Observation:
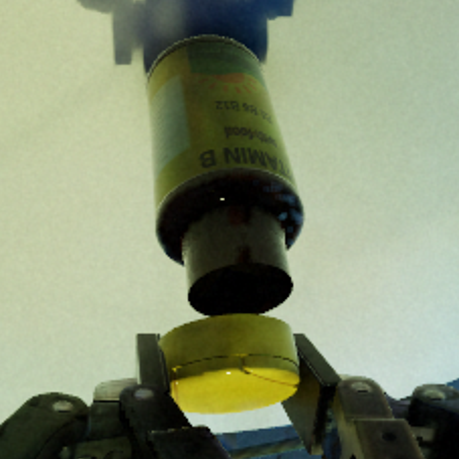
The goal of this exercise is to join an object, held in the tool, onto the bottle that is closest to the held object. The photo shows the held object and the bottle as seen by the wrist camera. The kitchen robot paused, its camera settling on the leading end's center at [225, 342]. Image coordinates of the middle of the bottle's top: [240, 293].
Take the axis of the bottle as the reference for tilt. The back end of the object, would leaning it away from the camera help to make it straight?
No

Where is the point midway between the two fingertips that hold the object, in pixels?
[218, 362]

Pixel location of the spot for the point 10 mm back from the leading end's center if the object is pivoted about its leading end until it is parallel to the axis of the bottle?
[229, 373]

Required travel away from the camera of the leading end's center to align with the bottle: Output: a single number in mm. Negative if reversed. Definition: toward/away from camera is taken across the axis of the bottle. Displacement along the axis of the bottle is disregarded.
-2

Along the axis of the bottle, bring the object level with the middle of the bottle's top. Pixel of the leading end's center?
[220, 298]

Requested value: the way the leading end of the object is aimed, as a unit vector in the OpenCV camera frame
[-0.01, -0.86, 0.51]

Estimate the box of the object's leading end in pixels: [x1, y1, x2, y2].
[158, 313, 292, 364]

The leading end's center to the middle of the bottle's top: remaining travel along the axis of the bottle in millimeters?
15 mm
